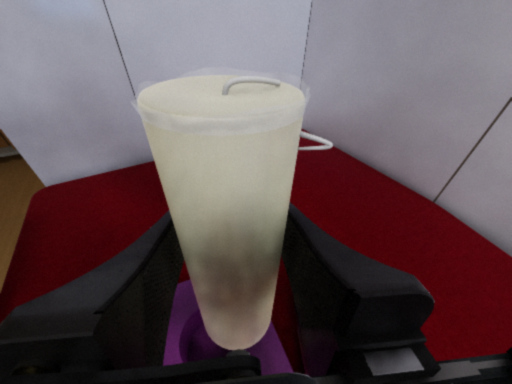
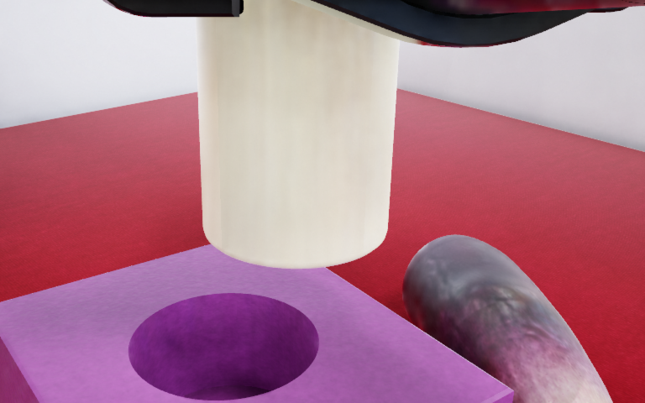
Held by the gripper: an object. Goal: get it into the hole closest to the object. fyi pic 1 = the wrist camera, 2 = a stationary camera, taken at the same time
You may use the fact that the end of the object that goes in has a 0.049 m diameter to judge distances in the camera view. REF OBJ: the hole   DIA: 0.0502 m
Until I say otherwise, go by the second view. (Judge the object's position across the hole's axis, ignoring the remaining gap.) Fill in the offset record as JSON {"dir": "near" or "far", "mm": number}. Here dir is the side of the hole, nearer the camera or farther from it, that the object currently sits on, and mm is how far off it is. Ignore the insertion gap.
{"dir": "far", "mm": 11}

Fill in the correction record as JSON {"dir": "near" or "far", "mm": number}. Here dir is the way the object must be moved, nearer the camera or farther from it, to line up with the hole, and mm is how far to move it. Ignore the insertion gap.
{"dir": "near", "mm": 11}

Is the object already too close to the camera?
No

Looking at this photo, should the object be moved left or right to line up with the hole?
It should be moved left.
